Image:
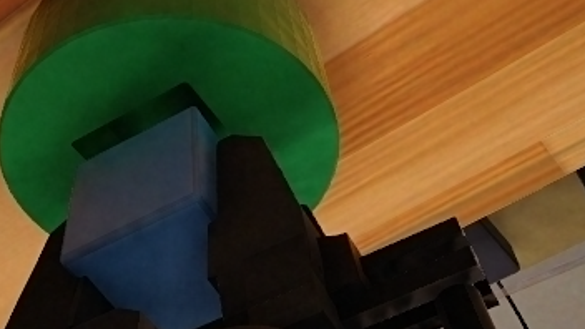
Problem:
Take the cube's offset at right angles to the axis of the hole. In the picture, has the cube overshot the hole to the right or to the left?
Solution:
It has overshot to the right.

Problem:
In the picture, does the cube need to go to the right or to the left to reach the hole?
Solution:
It needs to go to the left.

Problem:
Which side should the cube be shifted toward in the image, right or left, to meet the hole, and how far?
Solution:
Left, 0.8 mm

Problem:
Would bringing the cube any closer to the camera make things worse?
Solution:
Yes

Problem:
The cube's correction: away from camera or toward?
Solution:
Away from the camera.

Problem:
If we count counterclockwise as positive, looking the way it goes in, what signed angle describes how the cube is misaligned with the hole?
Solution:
-3°

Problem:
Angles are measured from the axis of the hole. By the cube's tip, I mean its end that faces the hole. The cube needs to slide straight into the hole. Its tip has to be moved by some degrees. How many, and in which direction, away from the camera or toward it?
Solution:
6 degrees, toward the camera.

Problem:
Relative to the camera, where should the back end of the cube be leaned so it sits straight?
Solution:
Away from the camera

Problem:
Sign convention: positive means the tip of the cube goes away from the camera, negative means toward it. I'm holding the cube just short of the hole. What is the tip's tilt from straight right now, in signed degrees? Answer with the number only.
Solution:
6
